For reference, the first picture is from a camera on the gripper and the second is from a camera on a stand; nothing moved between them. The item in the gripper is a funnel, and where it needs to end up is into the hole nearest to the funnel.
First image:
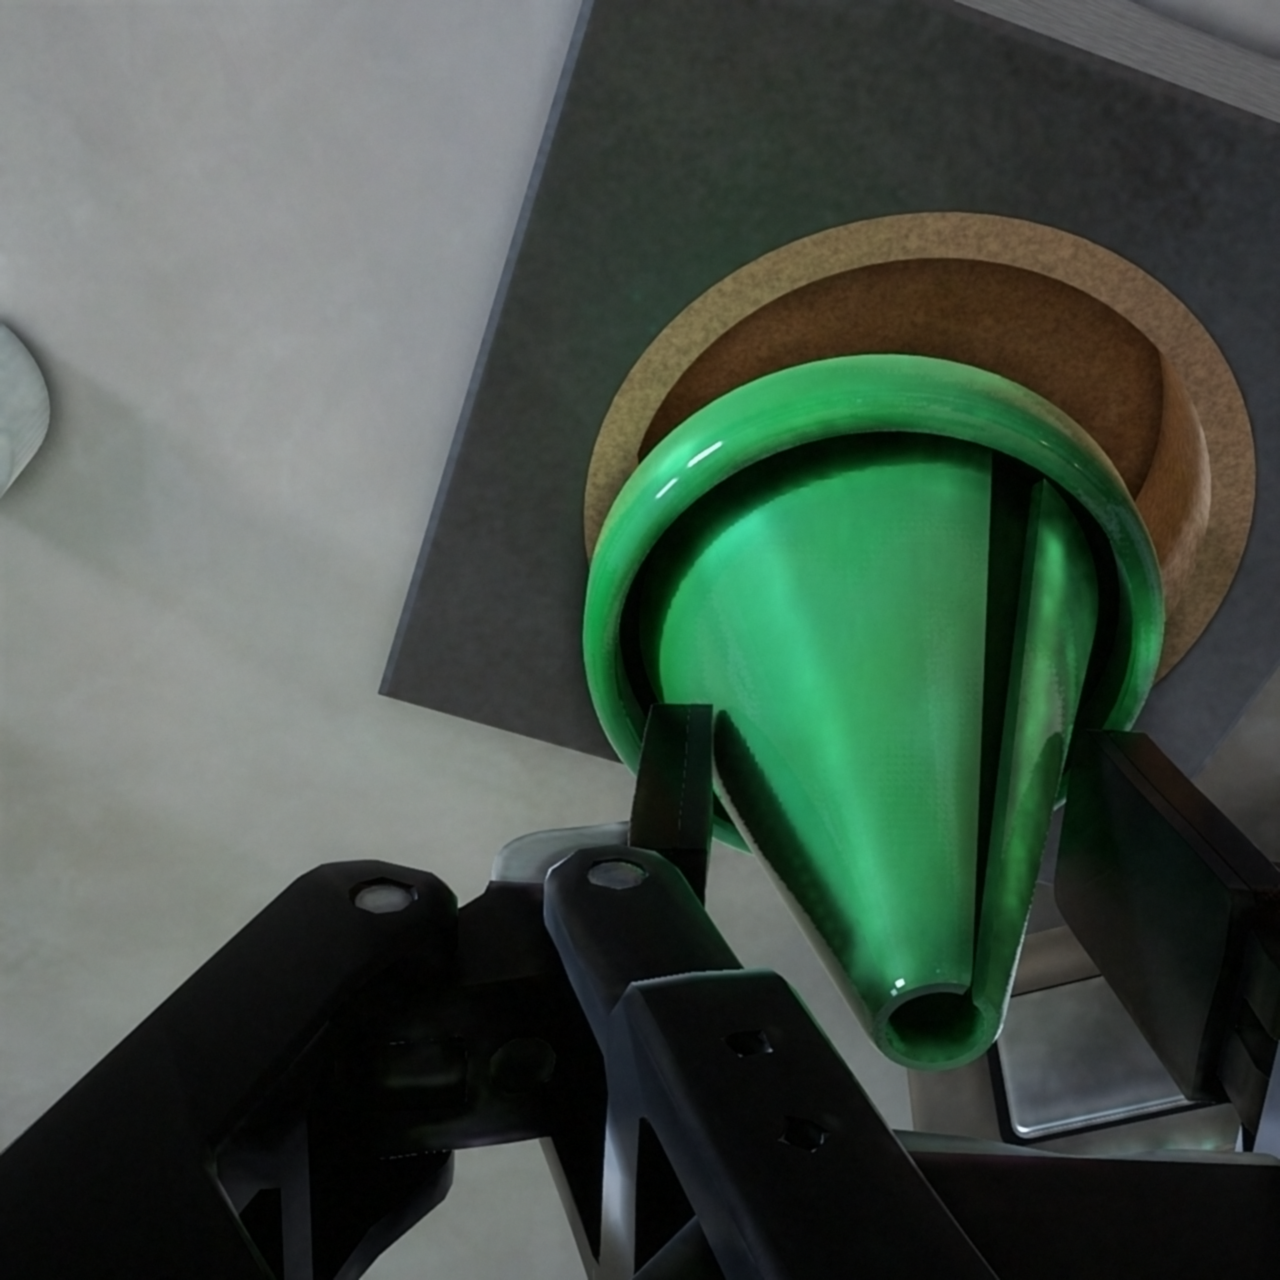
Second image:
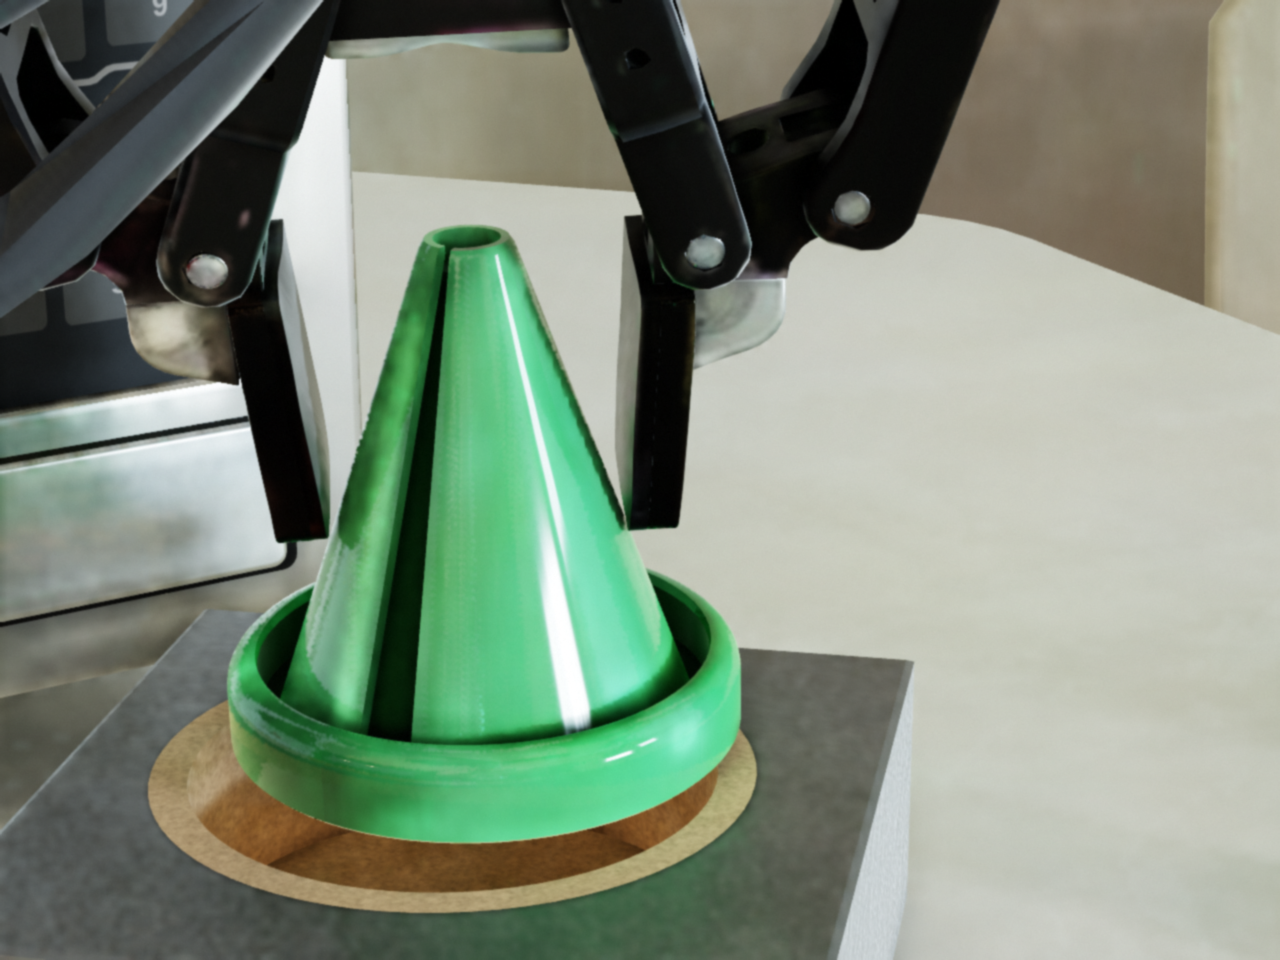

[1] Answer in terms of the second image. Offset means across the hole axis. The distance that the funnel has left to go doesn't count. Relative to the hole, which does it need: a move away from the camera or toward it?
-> toward
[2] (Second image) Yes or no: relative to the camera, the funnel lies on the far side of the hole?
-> Yes
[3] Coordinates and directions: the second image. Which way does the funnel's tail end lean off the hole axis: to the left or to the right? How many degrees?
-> 1 deg left
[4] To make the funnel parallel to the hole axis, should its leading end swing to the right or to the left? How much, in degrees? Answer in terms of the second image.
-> 1 deg left
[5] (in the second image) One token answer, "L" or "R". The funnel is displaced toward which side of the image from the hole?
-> R
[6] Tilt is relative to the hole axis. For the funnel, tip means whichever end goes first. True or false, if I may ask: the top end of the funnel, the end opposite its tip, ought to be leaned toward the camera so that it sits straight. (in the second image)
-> False
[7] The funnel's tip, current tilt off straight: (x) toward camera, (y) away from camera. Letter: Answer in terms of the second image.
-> y
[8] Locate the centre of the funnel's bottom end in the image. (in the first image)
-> (863, 612)
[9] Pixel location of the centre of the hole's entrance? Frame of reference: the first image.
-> (912, 532)
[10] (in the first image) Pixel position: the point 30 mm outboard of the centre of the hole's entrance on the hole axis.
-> (939, 680)
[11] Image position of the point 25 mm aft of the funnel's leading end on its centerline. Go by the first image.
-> (884, 731)
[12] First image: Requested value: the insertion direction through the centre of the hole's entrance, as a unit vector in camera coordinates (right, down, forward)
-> [0.05, -0.59, 0.81]
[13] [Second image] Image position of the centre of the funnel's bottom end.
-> (487, 718)
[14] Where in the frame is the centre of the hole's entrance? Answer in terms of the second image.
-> (454, 767)
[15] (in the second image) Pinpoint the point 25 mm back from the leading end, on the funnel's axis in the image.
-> (480, 551)
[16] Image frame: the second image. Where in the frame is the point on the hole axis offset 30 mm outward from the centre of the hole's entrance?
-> (448, 558)
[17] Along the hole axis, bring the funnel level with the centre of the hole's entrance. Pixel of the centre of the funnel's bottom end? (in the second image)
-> (487, 732)
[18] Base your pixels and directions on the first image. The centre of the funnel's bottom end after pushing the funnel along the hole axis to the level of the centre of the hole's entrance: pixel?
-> (862, 603)
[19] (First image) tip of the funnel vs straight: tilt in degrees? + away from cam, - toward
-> +2°
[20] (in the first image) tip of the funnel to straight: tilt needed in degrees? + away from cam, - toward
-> -2°
